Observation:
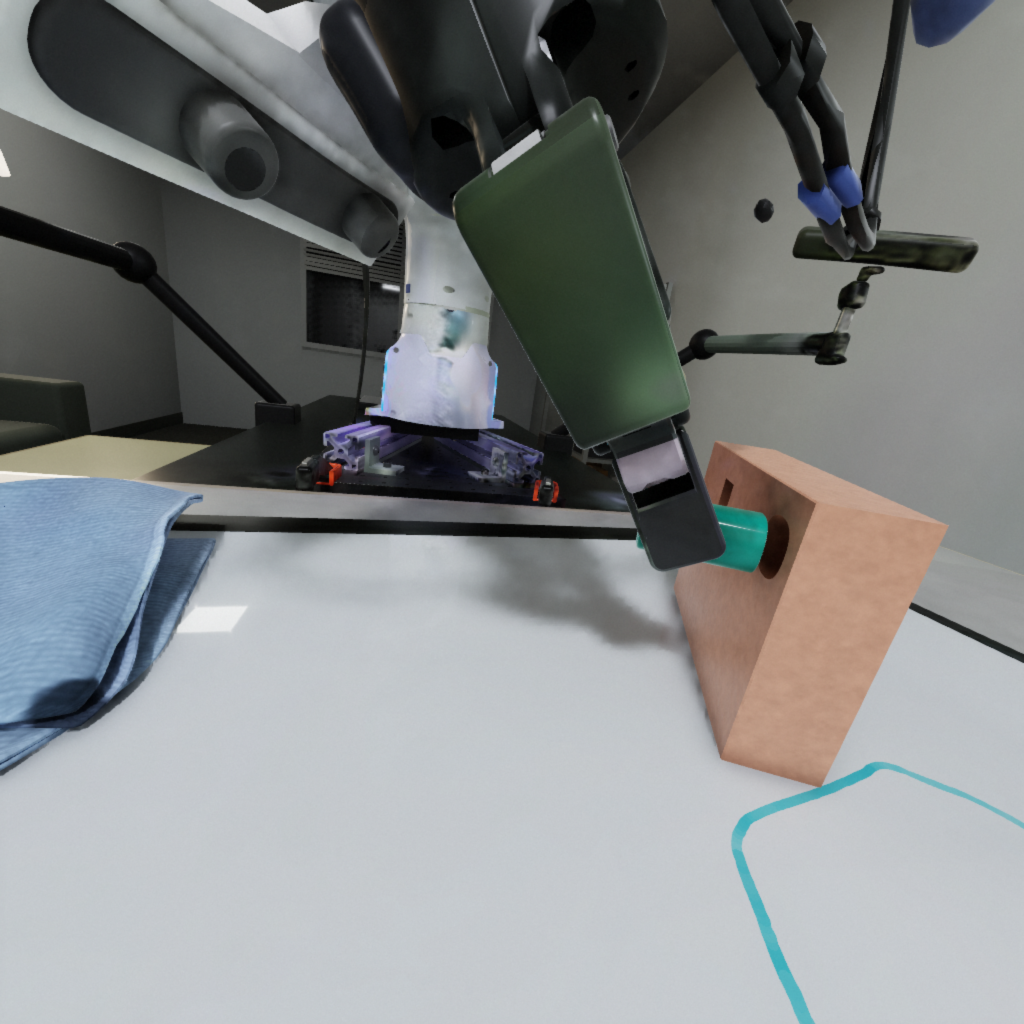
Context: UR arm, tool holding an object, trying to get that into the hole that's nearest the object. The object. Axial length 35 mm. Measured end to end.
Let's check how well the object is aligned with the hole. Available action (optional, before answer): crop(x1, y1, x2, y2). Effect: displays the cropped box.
crop(700, 500, 820, 620)
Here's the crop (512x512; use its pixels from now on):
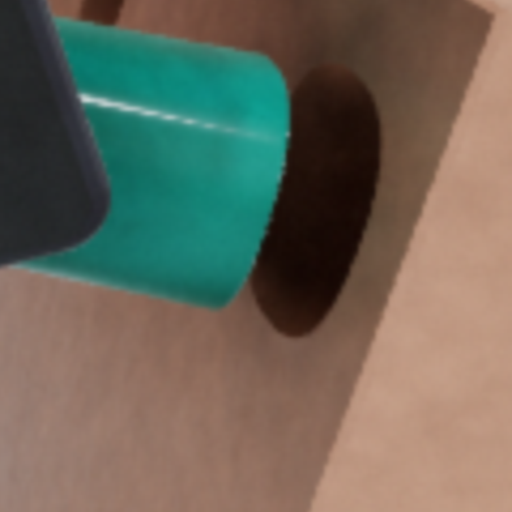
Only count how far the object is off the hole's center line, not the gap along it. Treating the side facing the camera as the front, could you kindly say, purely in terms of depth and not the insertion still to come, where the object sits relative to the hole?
Behind it
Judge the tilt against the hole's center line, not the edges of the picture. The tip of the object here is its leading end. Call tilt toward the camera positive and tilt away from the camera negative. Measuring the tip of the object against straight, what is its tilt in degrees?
+5°
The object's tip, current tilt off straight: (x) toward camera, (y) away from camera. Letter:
x
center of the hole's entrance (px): (309, 198)
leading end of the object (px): (240, 182)
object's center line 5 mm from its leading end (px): (165, 167)
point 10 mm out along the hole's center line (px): (160, 169)
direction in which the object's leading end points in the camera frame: [0.95, 0.20, -0.26]
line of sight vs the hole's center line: 69°
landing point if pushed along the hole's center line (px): (298, 193)
